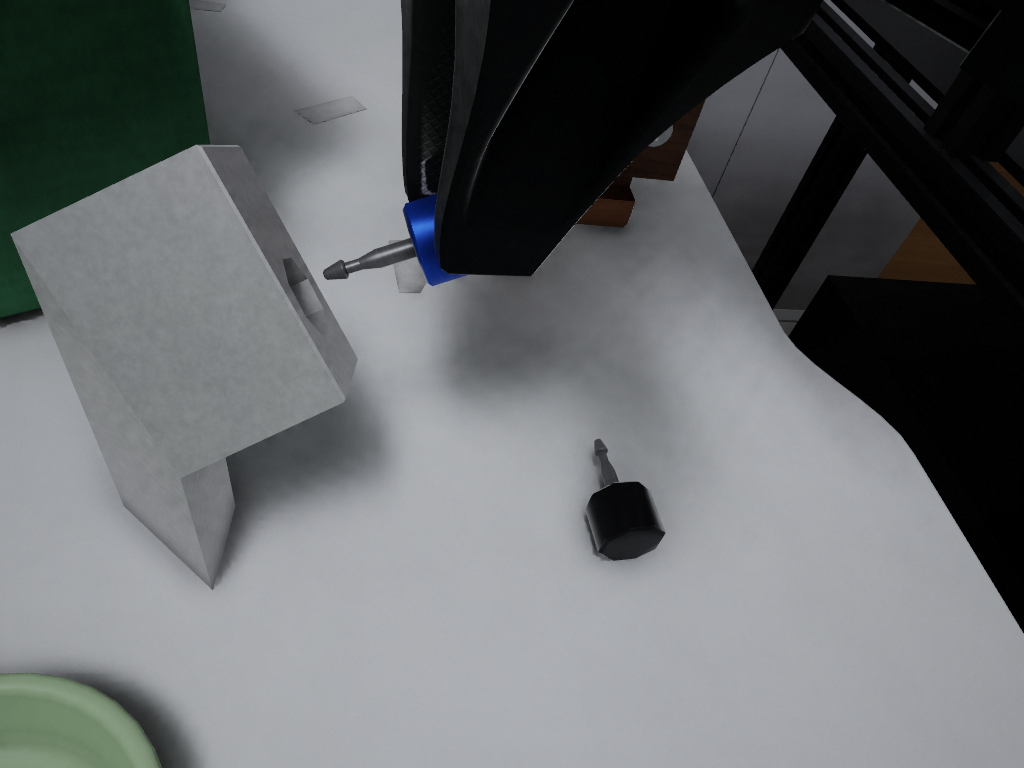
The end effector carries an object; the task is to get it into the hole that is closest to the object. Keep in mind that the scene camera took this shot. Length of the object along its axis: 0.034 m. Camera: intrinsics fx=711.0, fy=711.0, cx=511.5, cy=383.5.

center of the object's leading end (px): [324, 275]
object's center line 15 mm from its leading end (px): [394, 253]
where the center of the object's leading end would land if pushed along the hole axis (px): [309, 282]
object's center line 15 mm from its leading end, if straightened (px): [390, 244]
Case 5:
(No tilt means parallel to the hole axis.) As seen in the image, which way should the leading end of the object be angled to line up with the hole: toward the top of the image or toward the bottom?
bottom
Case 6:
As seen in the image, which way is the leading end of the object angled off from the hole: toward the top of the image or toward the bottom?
top
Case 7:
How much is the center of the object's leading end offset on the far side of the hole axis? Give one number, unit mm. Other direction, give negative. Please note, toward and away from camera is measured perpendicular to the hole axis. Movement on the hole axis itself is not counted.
7.8
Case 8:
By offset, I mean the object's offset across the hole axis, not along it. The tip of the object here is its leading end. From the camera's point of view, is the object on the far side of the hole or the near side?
The far side
